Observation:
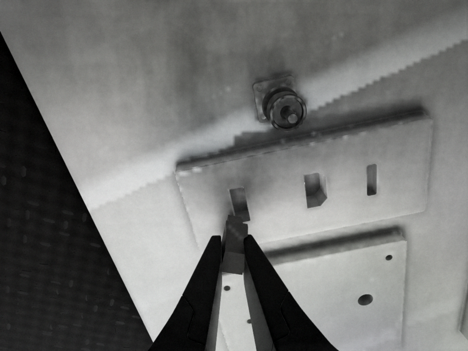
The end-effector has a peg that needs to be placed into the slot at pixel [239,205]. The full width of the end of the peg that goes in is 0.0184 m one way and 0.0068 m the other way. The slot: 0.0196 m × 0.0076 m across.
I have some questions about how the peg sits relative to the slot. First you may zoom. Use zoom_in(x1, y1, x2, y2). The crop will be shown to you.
zoom_in(150, 140, 300, 290)
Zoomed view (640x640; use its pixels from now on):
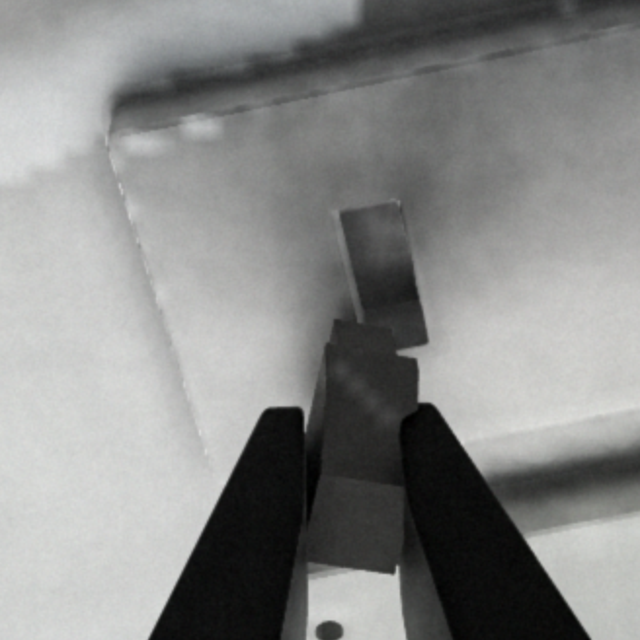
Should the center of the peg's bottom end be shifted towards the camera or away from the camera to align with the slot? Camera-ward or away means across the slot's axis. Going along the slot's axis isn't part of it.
towards
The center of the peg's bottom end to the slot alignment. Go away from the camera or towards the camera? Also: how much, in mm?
12.4 mm towards
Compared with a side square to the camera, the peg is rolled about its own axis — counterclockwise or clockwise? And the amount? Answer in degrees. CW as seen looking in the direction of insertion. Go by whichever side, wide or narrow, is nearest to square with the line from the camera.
16 deg clockwise
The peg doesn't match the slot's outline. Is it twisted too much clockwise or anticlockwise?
clockwise
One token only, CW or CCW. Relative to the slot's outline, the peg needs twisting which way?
CCW
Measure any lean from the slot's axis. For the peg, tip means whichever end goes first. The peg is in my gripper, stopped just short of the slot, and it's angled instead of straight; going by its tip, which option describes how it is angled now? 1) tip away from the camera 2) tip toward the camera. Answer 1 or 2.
1
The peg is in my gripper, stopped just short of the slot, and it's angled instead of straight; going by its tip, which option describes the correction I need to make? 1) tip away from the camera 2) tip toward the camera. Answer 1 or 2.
2
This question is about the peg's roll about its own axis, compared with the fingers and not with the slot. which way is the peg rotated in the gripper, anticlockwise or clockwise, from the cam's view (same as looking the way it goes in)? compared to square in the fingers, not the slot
clockwise
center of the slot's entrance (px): (381, 279)
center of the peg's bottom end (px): (346, 395)
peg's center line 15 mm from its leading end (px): (353, 465)
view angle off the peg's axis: 28 deg
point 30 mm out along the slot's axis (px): (402, 447)
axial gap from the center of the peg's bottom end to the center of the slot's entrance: 4.2 mm
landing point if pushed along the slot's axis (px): (345, 374)
